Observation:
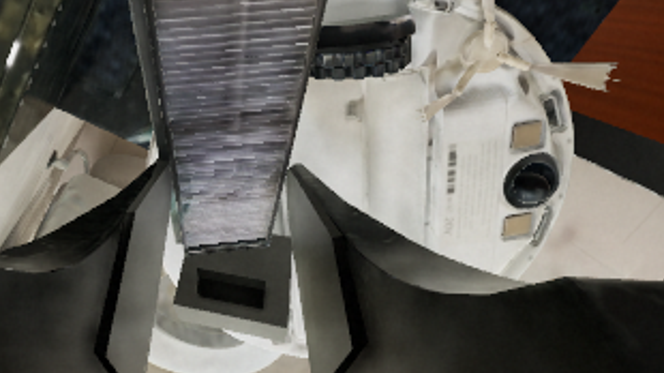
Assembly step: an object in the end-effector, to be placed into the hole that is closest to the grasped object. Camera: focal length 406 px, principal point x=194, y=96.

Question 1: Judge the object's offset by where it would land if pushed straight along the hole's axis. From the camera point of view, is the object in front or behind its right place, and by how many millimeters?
In front, 10.0 mm
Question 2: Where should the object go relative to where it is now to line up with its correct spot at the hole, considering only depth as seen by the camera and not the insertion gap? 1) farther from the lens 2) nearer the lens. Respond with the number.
1
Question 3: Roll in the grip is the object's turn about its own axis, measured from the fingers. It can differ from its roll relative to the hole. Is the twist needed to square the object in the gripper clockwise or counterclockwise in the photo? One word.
clockwise
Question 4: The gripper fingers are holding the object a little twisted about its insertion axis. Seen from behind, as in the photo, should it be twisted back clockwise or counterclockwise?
Clockwise
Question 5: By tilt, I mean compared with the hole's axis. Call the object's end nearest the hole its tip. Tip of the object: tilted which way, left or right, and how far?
3° to the left
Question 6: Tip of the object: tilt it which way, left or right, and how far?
3° to the right
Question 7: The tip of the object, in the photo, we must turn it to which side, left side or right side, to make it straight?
right
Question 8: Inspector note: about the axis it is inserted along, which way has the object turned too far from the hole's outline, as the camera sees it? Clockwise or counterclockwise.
counterclockwise
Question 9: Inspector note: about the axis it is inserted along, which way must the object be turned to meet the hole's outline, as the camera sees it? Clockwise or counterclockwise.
clockwise
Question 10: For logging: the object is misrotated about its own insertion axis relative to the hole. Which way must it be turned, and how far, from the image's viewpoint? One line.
clockwise 18 degrees
